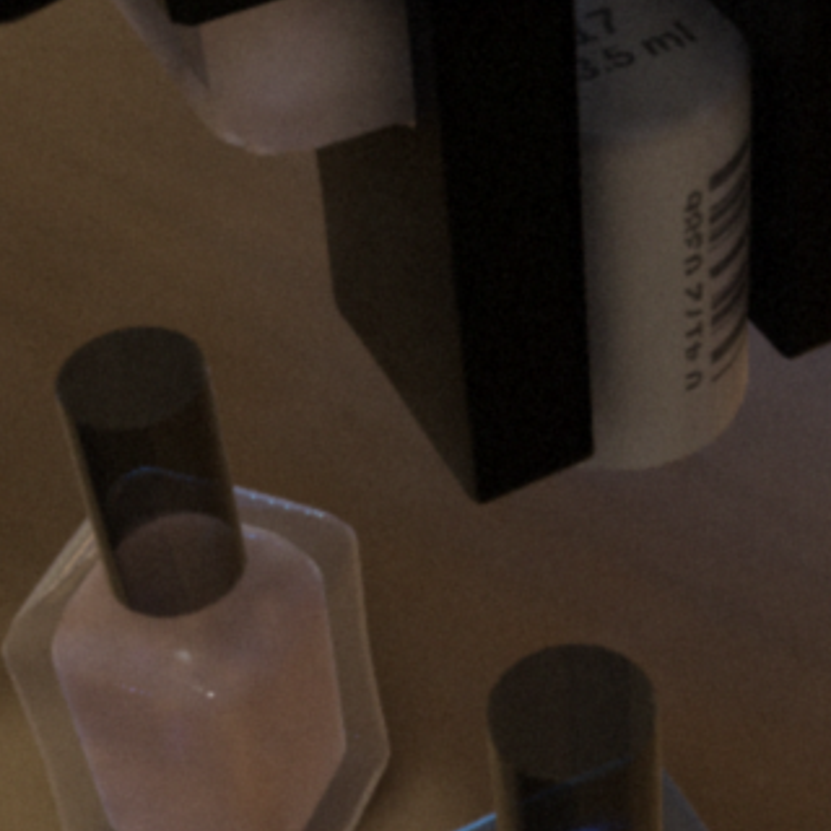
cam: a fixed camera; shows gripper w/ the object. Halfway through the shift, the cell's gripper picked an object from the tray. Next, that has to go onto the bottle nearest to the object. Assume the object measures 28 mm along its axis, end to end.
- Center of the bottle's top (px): x=572, y=711
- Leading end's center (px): x=618, y=377
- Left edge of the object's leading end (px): x=488, y=383
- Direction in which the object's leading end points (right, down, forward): [-0.01, 0.73, 0.68]
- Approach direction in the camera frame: [-0.01, 0.74, 0.67]

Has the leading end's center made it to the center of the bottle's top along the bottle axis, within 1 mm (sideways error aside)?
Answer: No
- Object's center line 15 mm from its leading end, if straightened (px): x=612, y=204
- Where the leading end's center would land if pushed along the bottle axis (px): x=628, y=678

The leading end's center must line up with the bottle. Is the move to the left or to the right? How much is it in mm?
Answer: 4.4 mm left

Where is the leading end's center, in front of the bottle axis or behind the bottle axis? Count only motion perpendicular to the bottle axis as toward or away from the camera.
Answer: Behind

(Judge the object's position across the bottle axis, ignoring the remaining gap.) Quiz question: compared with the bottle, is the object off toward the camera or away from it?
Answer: Away from it
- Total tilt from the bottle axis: 1°
